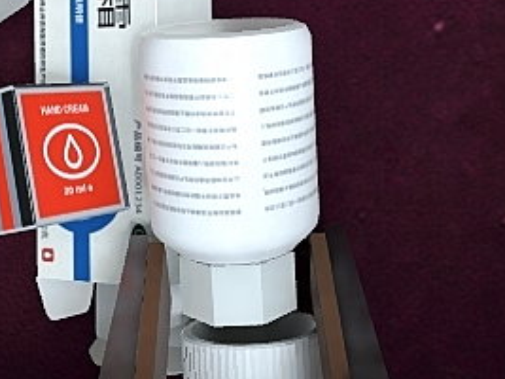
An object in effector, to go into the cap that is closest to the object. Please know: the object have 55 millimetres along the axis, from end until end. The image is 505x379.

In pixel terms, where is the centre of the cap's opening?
[253, 326]

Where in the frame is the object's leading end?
[239, 302]

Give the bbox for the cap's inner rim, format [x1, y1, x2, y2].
[190, 311, 315, 344]

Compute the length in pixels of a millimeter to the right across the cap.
5.0

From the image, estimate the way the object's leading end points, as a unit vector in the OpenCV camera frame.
[0.06, 0.99, 0.11]

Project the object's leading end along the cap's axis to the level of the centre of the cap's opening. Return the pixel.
[241, 329]

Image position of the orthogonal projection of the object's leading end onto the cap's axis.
[251, 299]

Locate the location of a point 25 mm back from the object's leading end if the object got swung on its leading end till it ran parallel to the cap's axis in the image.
[232, 176]

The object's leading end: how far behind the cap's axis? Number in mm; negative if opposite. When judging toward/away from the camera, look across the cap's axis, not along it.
-2.1

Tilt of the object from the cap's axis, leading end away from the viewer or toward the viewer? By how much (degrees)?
9.2 degrees away

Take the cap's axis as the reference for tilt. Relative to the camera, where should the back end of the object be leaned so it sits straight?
Away from the camera
